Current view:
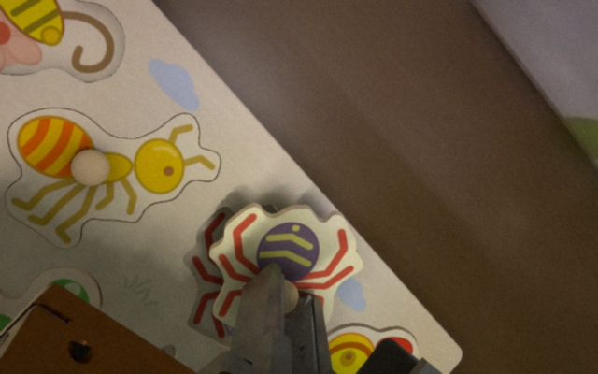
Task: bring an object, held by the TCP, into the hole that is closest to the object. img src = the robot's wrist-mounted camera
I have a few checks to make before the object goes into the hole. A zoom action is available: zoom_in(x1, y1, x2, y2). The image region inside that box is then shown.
zoom_in(110, 50, 430, 370)
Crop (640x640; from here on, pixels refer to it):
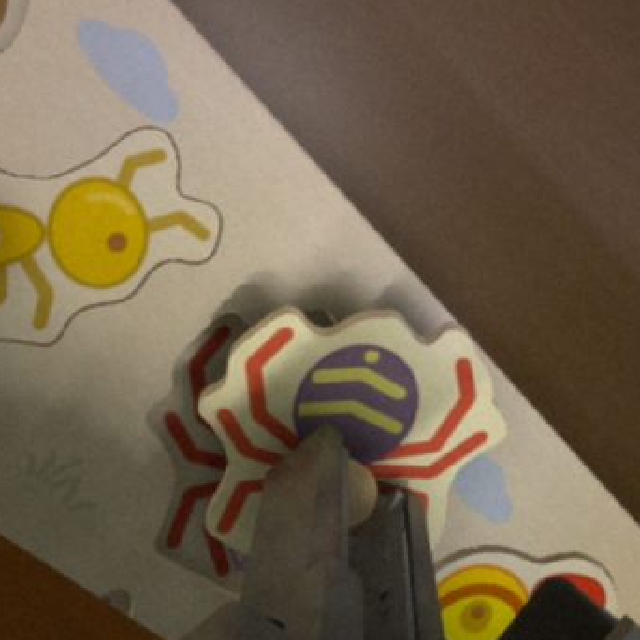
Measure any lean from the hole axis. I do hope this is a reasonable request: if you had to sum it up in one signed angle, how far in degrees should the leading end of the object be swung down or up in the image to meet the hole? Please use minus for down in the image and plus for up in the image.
-15°
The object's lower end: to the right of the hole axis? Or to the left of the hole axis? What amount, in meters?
right, 0.008 m
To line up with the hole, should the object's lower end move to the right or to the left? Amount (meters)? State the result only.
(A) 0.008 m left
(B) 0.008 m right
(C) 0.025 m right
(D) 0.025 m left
A
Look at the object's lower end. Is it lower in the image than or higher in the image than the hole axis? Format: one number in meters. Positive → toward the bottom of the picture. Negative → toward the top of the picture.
-0.007
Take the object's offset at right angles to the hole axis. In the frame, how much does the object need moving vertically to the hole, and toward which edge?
7 mm, toward the bottom edge
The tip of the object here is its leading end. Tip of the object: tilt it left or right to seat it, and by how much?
Left by 14°
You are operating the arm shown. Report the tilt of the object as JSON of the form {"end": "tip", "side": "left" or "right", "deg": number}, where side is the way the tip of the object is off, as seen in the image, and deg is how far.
{"end": "tip", "side": "right", "deg": 14}
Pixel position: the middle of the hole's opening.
x=289, y=452
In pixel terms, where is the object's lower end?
x=348, y=442
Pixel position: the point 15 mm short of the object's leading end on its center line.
x=352, y=489
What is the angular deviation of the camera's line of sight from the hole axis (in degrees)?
25 degrees
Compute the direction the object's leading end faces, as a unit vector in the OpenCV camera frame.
[-0.08, -0.43, 0.90]
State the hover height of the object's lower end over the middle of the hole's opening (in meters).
0.016 m
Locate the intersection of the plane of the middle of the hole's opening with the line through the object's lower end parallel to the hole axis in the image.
x=324, y=417
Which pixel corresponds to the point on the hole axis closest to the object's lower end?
x=310, y=479
